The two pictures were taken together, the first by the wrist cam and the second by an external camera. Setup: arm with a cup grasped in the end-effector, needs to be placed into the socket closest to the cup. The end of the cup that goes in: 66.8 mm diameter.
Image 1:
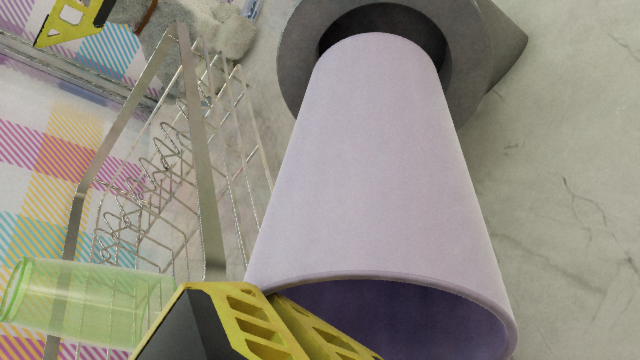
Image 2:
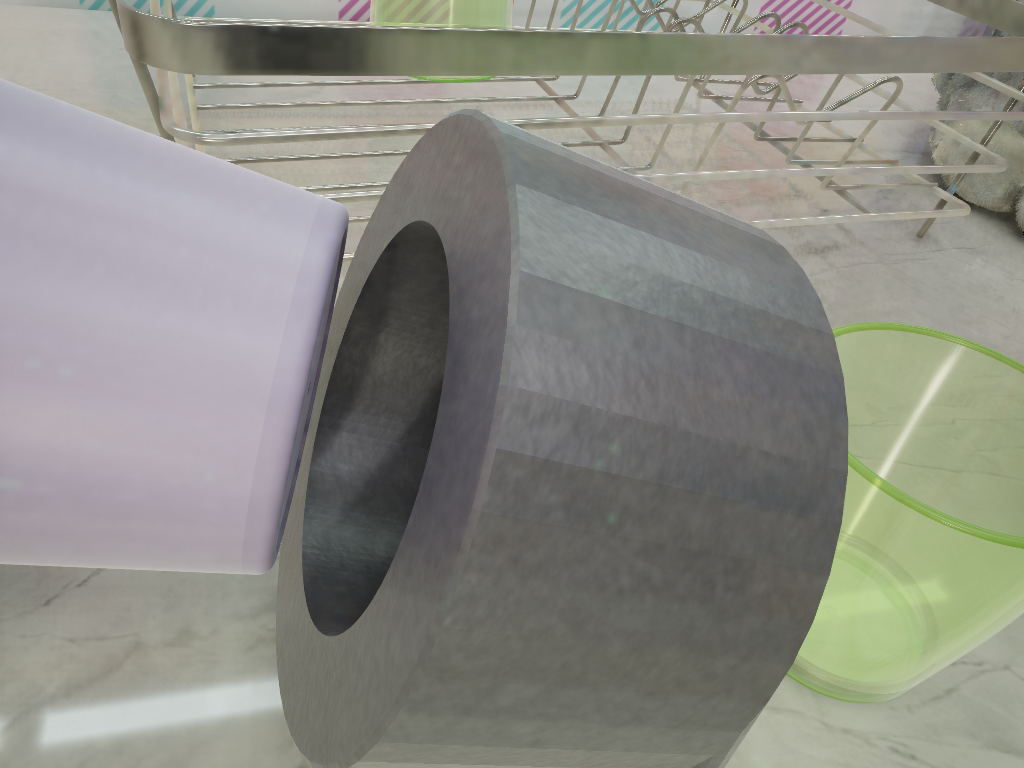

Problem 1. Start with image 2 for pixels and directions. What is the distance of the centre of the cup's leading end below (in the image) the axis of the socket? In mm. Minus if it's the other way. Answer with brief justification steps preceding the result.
Leading end at (312,388), socket at (363,420)
Gap along the axis ≈ 8.8 mm
Pushed straight in, it lands at (363,400)
Its miss has a component of 19.8 px up in the image
Scale that way ≈ 5.96 px/mm
Offset = 19.8 / 5.96 = 3.3 mm
So: -3.3
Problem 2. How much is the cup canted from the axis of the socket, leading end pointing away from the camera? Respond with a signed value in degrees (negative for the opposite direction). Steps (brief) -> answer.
If it were straight, the cup would be seen about 79° from end-on
It's seen about 92° from end-on
Its back end leans 92 - 79 = 13° away from the camera, so its leading end points towards the camera
So: -13
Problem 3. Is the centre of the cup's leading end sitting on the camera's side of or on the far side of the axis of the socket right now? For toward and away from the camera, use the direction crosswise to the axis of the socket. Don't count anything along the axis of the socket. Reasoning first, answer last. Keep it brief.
Image 2: leading end at (312,388), socket at (363,420)
Image 1: leading end at (373,86), socket at (380,73)
Let g be the gap along the axis, d the offset away from image 2's camera, and s the offset downward in image 2
s ≈ -3.3 mm
In image 2 it looks 9.2 mm out along the axis: 0.97 g + 0.26 d = 9.2
In image 1 it looks 6.2 mm out along the axis: 0.41 g + 0.91 d + 0.04 s = 6.2
Solving: g = 8.7 mm, d = 3.1 mm
So: far side
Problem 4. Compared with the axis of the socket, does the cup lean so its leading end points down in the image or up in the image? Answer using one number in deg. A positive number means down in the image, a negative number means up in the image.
-1
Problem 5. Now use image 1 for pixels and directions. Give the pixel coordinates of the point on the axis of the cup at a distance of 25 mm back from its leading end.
(372,120)
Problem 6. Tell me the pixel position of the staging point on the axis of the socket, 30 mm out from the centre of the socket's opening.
(380,101)
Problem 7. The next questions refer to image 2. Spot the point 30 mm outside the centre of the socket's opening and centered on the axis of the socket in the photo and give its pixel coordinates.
(172,379)
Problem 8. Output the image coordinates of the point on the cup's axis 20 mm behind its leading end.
(186,363)
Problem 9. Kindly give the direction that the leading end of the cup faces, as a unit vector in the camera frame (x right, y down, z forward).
[0.96, 0.20, 0.21]
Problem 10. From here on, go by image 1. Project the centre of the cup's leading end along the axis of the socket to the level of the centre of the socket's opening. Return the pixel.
(373,78)
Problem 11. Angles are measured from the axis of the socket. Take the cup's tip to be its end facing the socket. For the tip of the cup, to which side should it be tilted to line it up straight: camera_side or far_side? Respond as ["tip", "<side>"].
["tip", "far_side"]
